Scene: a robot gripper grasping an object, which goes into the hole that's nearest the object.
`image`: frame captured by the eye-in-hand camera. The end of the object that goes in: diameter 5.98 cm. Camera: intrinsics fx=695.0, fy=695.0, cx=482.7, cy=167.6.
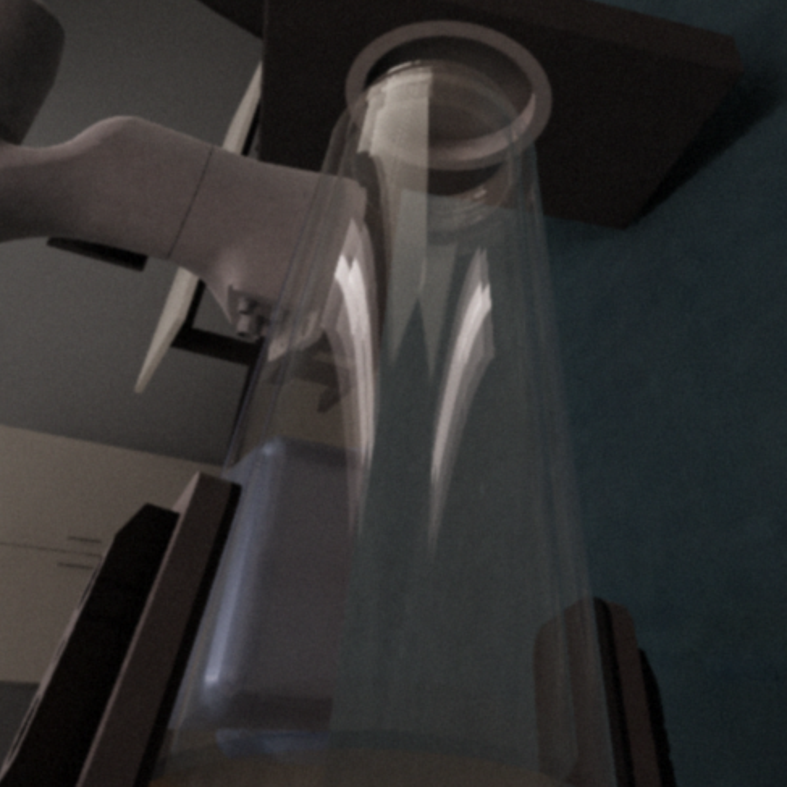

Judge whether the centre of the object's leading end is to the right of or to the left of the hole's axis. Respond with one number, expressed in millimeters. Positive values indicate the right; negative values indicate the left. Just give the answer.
-4

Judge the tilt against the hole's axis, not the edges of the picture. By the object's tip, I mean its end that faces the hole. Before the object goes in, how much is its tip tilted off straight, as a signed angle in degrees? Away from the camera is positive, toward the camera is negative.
+16°

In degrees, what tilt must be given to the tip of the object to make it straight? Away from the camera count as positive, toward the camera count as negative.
-16°

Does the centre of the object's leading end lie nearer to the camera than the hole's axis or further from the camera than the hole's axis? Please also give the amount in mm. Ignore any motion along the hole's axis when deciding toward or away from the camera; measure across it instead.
Further, 6 mm

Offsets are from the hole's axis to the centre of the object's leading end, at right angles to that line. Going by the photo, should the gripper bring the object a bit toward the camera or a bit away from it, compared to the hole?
A bit toward the camera, 6 mm.

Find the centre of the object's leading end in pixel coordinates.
(436, 134)

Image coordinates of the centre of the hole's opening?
(448, 103)

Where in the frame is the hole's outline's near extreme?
(455, 36)

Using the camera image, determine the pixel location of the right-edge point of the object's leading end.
(518, 141)

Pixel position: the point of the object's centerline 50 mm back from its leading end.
(427, 222)

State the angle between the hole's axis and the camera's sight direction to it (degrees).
44°

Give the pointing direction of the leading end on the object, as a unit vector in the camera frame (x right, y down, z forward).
[-0.01, -0.56, 0.83]

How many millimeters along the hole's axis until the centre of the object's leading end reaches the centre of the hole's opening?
9 mm

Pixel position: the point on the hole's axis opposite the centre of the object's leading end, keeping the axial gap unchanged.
(447, 122)

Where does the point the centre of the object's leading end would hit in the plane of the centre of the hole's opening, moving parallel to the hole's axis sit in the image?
(437, 115)

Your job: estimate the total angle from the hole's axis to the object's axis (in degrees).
16°

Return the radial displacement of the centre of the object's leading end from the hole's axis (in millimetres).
7 mm
